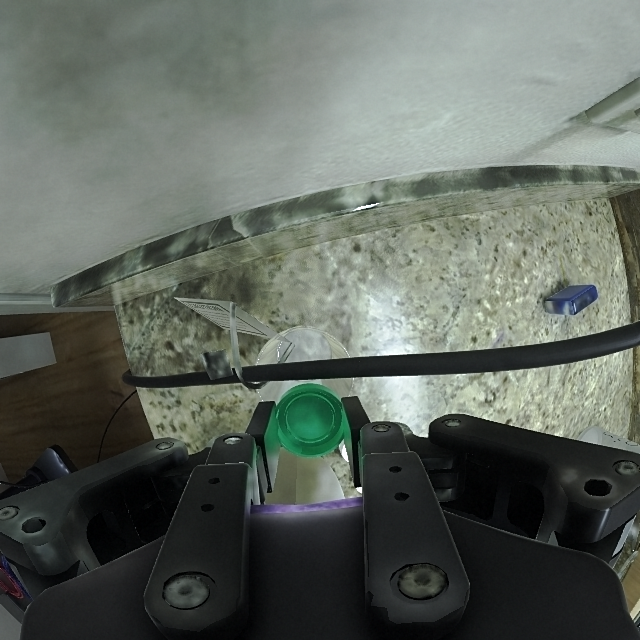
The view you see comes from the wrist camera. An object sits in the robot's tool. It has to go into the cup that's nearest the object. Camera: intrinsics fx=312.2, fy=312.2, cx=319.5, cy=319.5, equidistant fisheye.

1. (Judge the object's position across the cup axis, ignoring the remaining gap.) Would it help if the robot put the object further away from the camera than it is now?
No
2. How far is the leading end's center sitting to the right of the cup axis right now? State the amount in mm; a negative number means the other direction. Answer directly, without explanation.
2.4
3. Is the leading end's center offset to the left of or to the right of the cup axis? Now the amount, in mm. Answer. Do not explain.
right, 2.4 mm
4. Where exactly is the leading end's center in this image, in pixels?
[309, 416]
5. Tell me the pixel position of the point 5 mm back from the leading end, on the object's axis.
[310, 420]
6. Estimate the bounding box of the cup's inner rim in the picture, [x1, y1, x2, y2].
[256, 329, 351, 422]
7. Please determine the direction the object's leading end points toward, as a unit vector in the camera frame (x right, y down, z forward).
[-0.03, -0.02, 1.00]
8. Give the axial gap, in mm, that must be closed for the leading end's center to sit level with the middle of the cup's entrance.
Can't tell exactly from nearly end-on: roughly 19 to 37 mm. A look from the side would settle it.
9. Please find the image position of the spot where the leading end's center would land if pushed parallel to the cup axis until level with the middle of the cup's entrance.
[308, 395]
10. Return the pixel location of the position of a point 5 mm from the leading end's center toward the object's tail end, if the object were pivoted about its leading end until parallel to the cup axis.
[310, 421]
